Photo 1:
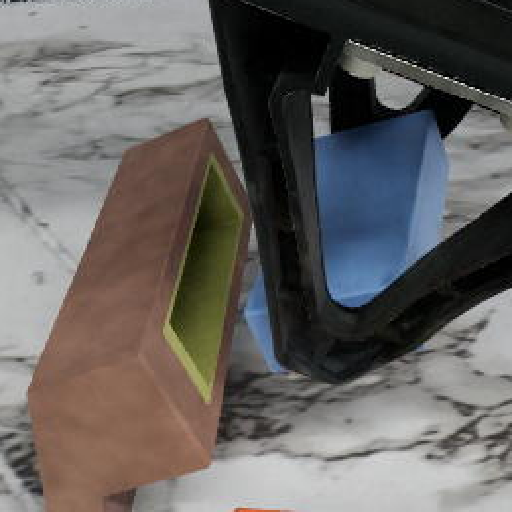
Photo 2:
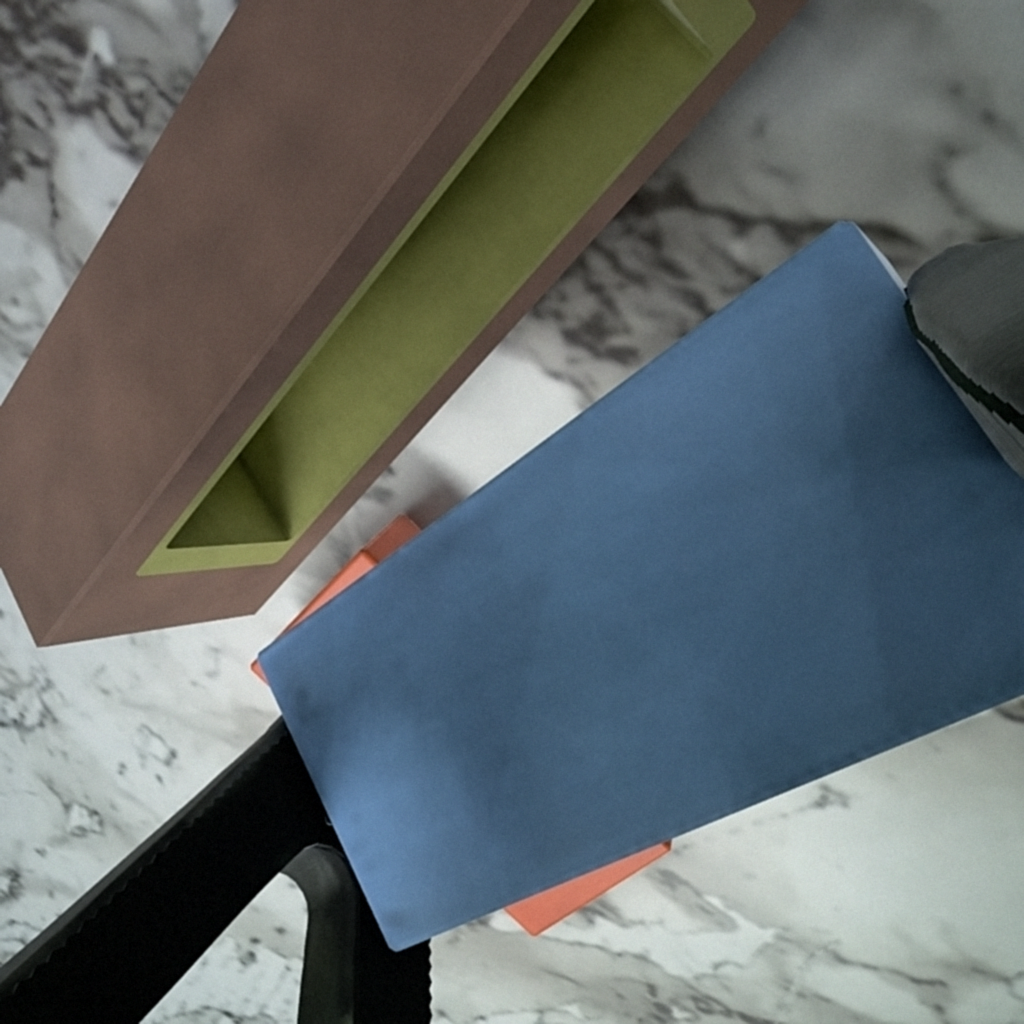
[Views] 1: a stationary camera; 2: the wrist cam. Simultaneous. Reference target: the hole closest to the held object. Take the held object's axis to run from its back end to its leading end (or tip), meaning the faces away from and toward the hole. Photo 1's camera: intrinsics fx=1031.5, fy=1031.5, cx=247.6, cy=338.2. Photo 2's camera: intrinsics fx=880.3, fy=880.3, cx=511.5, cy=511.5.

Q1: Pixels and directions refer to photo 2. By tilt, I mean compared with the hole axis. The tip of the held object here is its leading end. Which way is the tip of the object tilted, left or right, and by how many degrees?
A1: Right, 7 degrees
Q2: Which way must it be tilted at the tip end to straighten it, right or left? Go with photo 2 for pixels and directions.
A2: left
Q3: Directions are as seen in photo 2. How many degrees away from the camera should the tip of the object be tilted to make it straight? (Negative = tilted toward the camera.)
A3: 7°
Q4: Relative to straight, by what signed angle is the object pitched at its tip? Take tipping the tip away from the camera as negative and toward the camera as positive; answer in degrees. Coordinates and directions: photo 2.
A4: +7°
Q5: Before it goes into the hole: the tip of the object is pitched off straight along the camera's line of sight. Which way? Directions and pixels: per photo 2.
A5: Toward the lens
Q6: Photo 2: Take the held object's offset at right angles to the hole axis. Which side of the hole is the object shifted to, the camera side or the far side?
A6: The far side, 2.0 mm.
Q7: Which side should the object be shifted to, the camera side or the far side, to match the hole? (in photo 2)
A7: The camera side, 2.0 mm.
